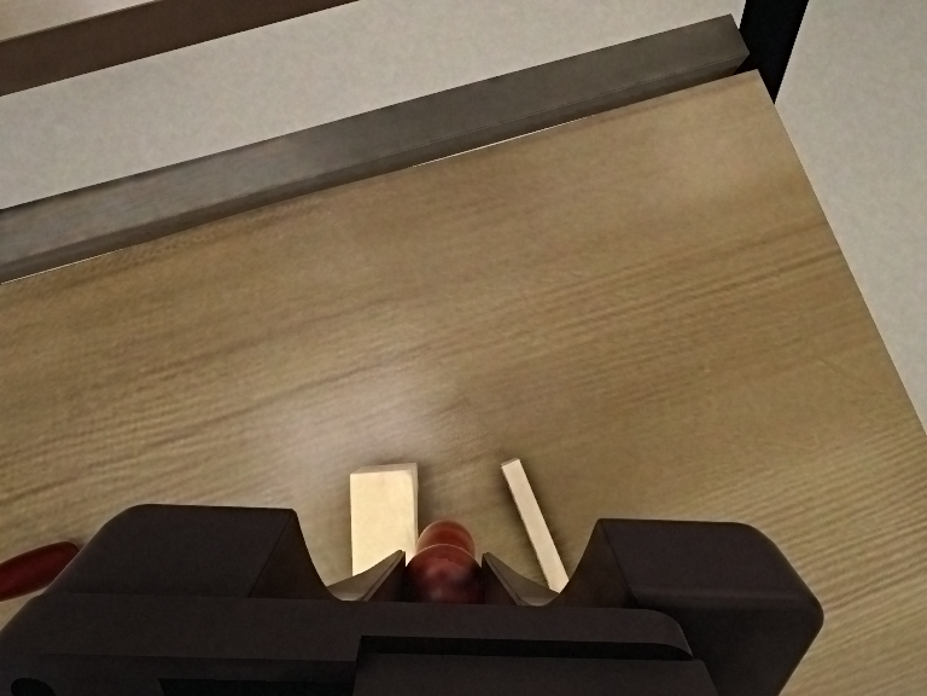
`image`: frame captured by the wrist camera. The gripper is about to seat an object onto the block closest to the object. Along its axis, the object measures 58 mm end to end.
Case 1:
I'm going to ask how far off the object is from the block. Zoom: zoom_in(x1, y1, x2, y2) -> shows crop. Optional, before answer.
zoom_in(300, 326, 670, 696)
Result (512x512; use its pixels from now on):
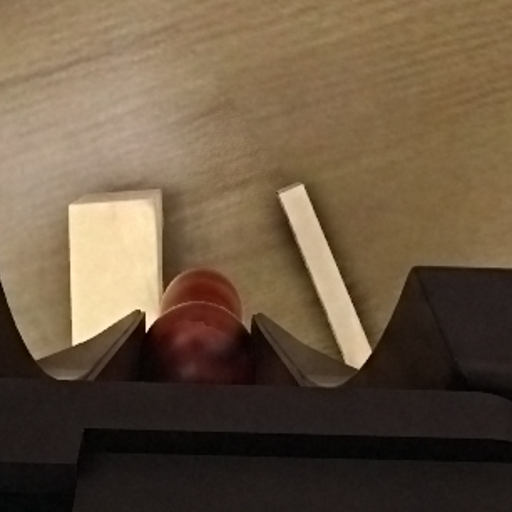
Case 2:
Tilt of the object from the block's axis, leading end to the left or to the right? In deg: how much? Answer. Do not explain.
Right, 1°
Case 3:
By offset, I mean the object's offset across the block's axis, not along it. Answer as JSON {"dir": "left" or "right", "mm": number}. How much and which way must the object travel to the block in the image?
{"dir": "left", "mm": 26.9}
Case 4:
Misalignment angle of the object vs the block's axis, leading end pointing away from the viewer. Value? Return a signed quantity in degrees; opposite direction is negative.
+1
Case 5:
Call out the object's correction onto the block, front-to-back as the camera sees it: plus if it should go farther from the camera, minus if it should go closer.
+8.6 mm
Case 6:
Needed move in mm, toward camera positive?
-8.6 mm
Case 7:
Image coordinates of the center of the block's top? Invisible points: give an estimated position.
(115, 298)
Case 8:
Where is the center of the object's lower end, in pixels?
(201, 308)
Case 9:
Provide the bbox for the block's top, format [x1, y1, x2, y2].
[67, 198, 164, 404]
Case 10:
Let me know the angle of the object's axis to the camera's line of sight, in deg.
15°
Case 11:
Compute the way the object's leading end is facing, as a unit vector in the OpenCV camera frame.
[-0.02, 0.16, 0.99]
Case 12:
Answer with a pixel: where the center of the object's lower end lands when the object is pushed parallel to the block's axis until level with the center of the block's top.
(202, 294)
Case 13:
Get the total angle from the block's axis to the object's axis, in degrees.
1°
